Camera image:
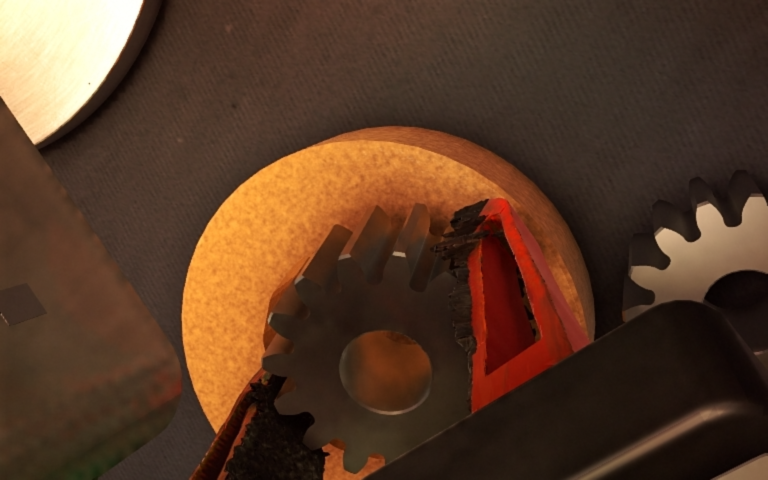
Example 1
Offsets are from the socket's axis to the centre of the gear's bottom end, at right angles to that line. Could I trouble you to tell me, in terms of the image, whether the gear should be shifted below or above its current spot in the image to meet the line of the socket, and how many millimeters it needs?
Below, 12.3 mm

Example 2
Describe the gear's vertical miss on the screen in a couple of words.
Too far up

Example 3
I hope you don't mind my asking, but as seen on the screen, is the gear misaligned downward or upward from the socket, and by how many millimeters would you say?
Upward, 12.3 mm

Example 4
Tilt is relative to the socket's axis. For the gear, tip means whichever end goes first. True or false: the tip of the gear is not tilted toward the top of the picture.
False

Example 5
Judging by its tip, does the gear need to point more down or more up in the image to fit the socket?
down

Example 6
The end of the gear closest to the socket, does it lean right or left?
It leans left.

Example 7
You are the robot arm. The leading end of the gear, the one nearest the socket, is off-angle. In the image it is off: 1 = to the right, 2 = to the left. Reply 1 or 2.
2

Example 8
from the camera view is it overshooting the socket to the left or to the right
to the right
